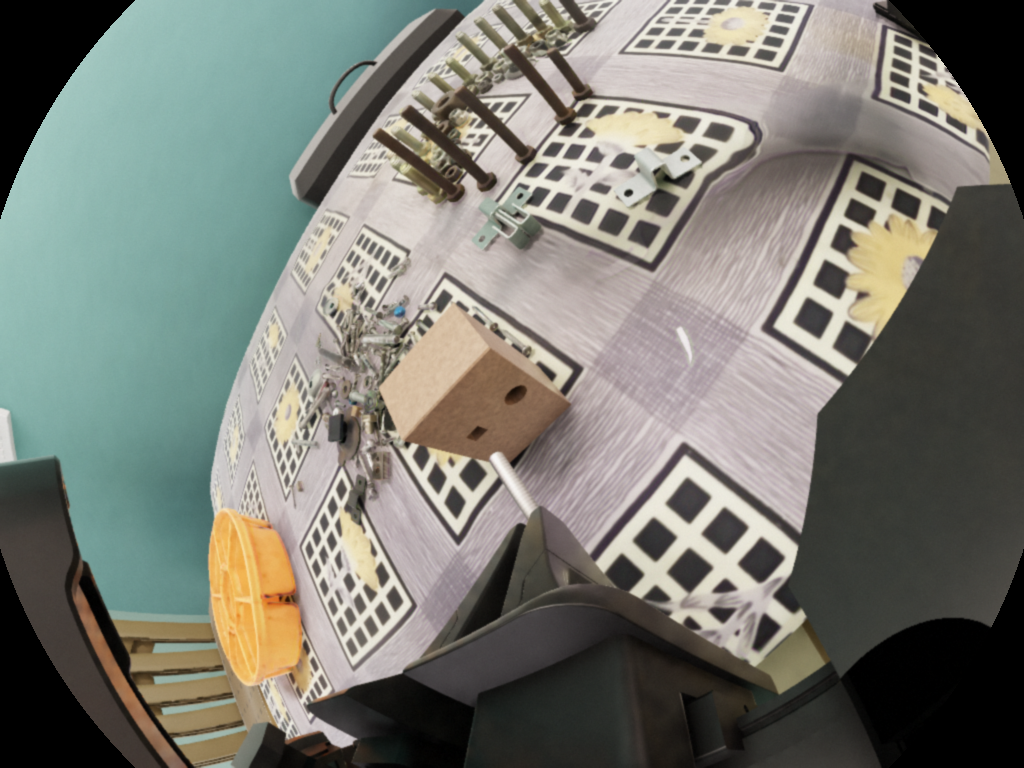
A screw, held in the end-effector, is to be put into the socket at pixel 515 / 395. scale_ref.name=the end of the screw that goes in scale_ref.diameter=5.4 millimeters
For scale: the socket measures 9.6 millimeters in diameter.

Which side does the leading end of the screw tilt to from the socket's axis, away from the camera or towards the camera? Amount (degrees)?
5 degrees towards
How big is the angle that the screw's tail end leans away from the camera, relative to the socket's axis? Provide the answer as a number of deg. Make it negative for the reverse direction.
5
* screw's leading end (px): (494, 455)
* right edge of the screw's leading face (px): (501, 450)
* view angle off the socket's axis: 58 degrees
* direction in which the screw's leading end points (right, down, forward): [-0.53, -0.70, 0.49]
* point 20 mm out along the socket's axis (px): (546, 434)
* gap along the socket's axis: 17 mm
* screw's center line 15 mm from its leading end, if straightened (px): (517, 490)
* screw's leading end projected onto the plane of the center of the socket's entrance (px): (472, 421)
